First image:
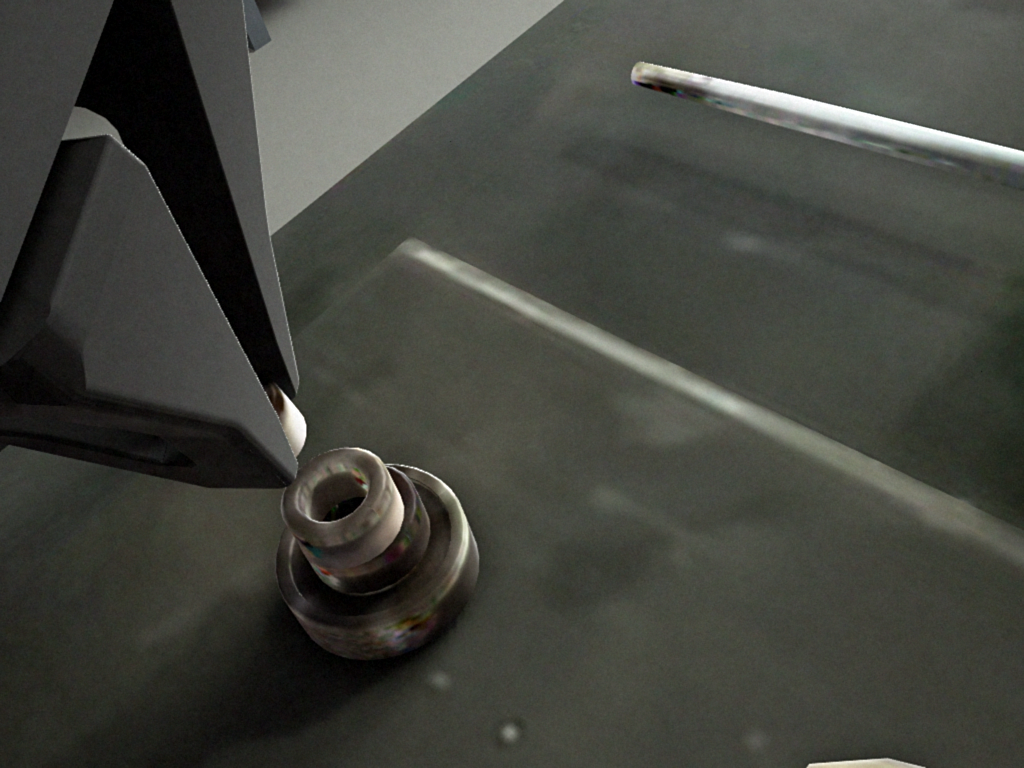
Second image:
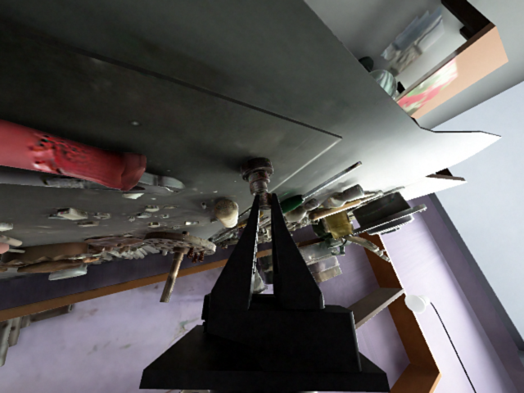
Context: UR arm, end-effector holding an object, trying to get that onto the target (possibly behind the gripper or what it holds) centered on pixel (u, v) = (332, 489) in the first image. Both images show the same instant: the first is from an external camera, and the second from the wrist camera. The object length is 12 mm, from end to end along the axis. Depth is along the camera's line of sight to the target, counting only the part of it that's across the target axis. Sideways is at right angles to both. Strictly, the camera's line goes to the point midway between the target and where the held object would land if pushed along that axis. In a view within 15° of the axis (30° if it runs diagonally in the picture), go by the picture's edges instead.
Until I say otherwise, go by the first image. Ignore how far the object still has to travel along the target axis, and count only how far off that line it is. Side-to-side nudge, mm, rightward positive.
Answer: 3.9 mm
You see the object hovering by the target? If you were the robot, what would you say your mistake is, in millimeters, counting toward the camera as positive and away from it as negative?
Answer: -9.1 mm
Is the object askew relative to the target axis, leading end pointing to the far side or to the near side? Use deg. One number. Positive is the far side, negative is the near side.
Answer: 11.3
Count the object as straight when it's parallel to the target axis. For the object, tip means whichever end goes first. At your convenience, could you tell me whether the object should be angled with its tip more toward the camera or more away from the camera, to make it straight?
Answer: Toward
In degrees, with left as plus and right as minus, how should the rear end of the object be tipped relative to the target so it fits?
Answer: -7.6°
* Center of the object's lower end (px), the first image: (270, 440)
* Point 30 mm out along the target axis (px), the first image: (251, 347)
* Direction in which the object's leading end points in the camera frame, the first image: [0.22, 0.45, 0.87]
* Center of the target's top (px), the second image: (259, 193)
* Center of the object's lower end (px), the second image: (265, 194)
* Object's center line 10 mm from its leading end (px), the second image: (265, 205)
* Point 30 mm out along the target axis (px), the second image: (267, 225)
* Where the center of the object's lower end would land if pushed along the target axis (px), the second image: (264, 188)
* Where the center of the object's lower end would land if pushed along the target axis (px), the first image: (284, 463)
